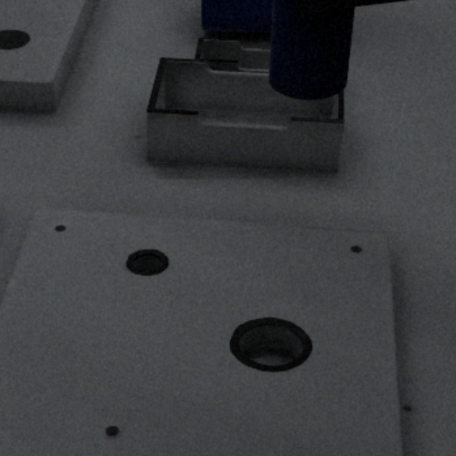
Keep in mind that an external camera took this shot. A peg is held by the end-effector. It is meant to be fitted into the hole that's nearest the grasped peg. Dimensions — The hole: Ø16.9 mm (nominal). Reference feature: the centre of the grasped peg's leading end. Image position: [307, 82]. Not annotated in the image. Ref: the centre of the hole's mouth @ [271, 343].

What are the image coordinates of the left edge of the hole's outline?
[239, 340]

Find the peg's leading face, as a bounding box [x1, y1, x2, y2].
[268, 64, 346, 101]

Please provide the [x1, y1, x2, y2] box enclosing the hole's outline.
[239, 323, 302, 365]

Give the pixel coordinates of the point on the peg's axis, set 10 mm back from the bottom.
[311, 38]

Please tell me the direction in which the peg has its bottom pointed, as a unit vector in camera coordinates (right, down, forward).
[0.03, 0.75, 0.66]

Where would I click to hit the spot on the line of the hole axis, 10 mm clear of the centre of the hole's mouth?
[273, 315]

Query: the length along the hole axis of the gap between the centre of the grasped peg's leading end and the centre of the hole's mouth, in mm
85 mm

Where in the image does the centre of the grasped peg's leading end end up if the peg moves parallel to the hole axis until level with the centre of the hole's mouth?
[279, 375]

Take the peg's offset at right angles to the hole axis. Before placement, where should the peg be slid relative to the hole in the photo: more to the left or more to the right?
It should be slid more to the left.

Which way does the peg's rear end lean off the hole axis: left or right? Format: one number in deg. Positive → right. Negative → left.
-1

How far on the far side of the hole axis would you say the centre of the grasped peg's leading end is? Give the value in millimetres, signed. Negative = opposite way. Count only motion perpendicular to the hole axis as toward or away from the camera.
-12

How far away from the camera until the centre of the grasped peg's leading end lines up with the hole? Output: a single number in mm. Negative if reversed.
12

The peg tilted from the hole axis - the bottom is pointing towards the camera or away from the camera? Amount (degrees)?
0°

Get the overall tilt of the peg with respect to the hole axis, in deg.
1°
